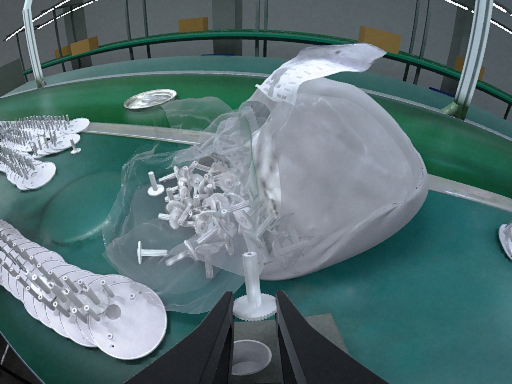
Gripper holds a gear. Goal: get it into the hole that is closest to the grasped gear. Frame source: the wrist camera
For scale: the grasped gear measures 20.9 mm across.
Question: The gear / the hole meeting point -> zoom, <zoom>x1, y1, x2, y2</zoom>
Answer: <zoom>170, 194, 360, 384</zoom>
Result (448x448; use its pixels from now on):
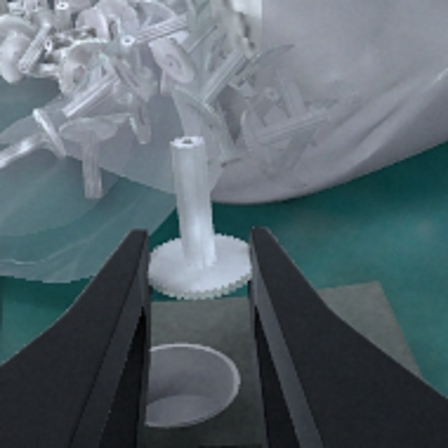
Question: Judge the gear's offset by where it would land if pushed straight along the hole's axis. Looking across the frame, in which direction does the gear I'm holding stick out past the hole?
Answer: To the right.
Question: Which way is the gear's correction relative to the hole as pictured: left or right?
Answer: Left
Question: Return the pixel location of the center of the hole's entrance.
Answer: (173, 382)
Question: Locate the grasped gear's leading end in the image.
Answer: (201, 273)
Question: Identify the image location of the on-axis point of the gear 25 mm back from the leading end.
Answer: (188, 154)
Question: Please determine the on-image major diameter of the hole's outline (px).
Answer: 121 px
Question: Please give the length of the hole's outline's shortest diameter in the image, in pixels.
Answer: 76 px
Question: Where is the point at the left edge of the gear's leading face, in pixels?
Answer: (146, 279)
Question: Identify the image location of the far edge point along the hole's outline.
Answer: (170, 347)
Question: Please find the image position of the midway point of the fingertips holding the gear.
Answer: (199, 251)
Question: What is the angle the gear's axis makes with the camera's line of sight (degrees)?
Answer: 56°
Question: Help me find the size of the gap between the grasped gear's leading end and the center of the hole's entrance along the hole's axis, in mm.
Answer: 28 mm
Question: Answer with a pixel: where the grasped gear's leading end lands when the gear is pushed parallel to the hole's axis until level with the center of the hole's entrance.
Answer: (213, 379)
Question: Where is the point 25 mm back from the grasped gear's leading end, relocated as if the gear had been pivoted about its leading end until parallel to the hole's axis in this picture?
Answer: (188, 153)
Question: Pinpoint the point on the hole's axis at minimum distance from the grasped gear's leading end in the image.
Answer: (157, 277)
